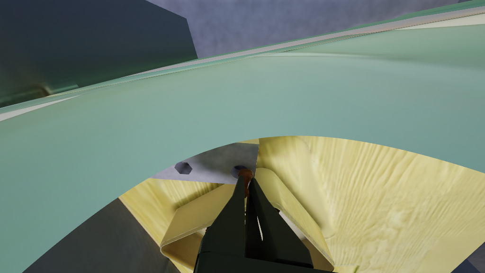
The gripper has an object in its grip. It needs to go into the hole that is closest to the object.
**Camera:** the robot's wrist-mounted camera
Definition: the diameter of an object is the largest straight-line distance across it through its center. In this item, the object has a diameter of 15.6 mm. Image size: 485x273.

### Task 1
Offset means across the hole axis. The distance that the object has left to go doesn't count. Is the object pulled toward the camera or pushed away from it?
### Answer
pulled
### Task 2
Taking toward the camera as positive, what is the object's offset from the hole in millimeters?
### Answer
4.0 mm
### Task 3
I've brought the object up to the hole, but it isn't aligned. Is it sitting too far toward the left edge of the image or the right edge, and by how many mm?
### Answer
The right edge, 6.1 mm
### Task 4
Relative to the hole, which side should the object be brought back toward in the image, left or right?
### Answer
Left
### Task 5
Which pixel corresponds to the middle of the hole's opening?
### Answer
(240, 172)
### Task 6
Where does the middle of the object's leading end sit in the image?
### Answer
(245, 173)
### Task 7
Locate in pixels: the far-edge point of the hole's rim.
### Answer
(239, 179)
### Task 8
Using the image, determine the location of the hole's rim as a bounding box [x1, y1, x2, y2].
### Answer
[230, 165, 249, 179]
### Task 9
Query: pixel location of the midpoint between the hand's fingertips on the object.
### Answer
(245, 180)
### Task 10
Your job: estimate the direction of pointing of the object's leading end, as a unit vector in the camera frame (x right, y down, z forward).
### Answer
[0.09, -0.67, 0.74]
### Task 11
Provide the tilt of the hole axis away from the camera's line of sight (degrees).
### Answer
43
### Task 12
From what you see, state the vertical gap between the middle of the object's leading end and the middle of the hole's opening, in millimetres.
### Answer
5.0
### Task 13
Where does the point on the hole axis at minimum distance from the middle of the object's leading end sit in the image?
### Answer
(239, 175)
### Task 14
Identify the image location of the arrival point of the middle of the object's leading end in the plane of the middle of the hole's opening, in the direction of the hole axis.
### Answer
(245, 169)
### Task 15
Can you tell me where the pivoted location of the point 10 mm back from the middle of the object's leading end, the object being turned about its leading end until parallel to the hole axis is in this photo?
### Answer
(245, 180)
